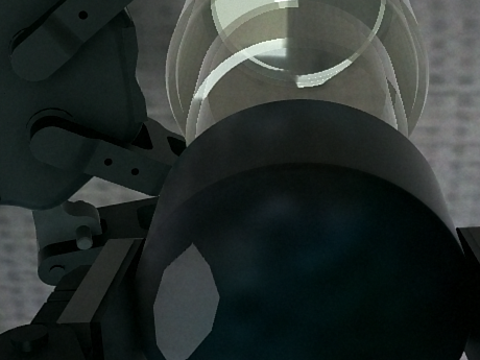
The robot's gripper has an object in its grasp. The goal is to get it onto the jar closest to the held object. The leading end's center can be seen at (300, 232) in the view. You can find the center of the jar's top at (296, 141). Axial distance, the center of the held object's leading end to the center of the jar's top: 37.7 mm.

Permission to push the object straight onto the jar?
Not yet. Tilt the object's back end 3.7° farther from the camera, pivoting on its leading end. Shift the object 1 mm left. Then guide it straight on.
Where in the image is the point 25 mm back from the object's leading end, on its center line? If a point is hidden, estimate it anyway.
(302, 307)
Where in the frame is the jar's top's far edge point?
(296, 233)
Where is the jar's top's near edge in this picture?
(296, 36)
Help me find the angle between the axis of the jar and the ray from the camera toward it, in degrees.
29.2°
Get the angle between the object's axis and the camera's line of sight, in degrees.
32.1°
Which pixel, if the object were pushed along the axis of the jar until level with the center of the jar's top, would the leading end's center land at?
(300, 142)
